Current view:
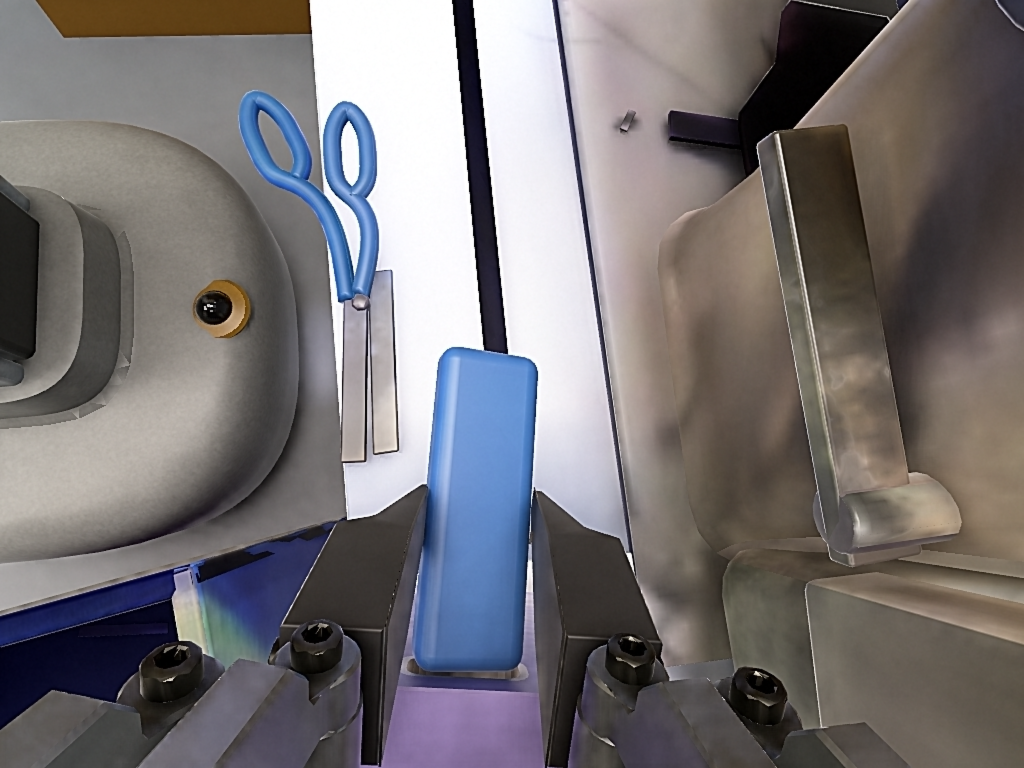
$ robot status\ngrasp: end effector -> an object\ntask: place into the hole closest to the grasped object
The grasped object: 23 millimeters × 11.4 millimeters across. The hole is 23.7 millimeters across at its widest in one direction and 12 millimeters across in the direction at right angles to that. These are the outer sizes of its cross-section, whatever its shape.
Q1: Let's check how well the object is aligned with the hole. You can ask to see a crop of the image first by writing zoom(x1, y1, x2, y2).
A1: zoom(250, 270, 700, 720)
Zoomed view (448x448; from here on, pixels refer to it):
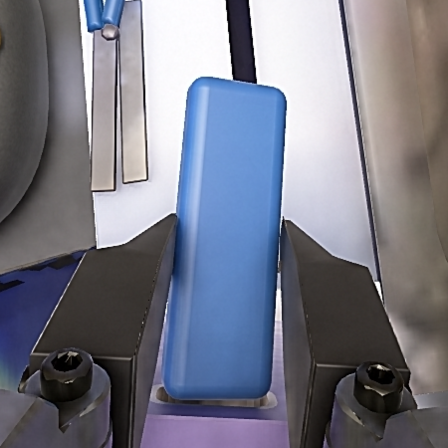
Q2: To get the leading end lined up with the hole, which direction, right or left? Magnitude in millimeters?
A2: Left, 0.7 mm
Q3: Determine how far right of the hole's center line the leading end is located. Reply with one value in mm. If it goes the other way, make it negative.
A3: 0.7
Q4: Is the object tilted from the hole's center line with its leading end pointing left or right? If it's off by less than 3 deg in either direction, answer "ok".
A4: ok
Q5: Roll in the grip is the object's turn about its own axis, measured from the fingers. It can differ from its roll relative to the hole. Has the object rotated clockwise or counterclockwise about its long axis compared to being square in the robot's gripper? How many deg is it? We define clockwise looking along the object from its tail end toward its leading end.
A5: Counterclockwise, 13 deg
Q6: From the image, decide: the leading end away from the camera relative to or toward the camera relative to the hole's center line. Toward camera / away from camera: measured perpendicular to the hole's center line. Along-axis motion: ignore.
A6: Toward
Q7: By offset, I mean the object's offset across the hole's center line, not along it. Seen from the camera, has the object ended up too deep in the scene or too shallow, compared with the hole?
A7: Too shallow
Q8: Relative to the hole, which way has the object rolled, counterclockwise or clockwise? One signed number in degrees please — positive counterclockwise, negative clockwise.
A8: 12
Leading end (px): [215, 397]
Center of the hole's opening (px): [212, 395]
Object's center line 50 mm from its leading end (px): [233, 159]
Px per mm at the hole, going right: 4.7
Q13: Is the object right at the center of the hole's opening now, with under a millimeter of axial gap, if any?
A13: Yes
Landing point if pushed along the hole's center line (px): [215, 398]
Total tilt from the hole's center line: 1 deg
